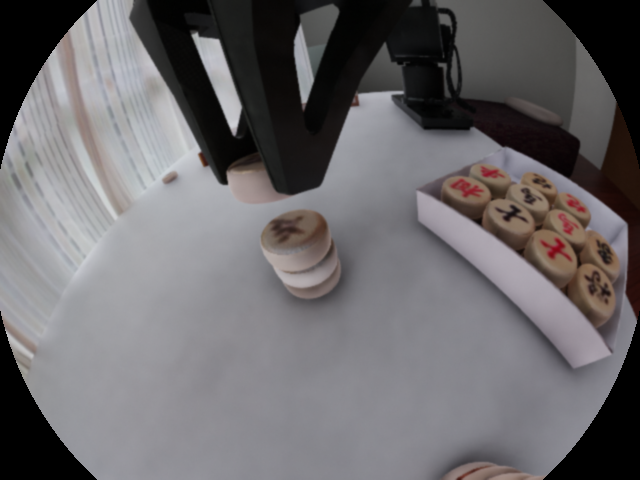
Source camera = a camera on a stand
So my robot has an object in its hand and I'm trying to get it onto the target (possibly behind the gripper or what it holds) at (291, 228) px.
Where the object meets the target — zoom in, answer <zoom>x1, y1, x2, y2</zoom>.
<zoom>200, 150, 370, 320</zoom>
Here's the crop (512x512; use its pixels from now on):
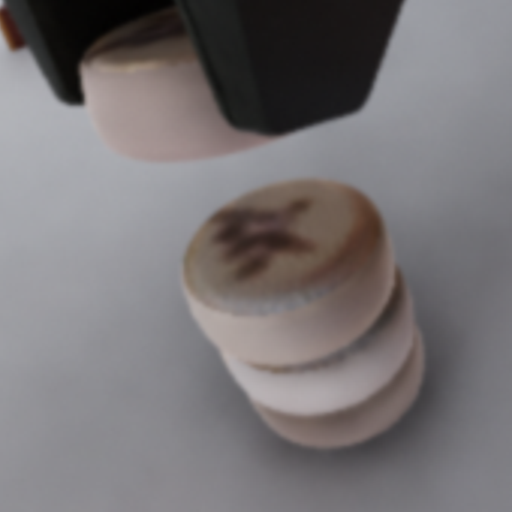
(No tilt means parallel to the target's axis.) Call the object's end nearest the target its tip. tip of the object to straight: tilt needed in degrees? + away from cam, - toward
+5.5°
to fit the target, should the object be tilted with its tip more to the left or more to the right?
right
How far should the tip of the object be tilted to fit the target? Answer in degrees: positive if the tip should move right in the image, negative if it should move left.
+6.5°
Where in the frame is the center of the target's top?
[276, 236]
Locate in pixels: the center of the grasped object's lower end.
[223, 111]
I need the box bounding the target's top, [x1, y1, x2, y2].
[179, 173, 379, 314]
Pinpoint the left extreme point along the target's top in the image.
[178, 273]
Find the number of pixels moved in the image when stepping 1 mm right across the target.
8.2
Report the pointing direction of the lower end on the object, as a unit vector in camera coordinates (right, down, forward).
[0.12, 0.81, 0.58]
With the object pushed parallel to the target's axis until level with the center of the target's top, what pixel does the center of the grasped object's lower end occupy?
[272, 245]
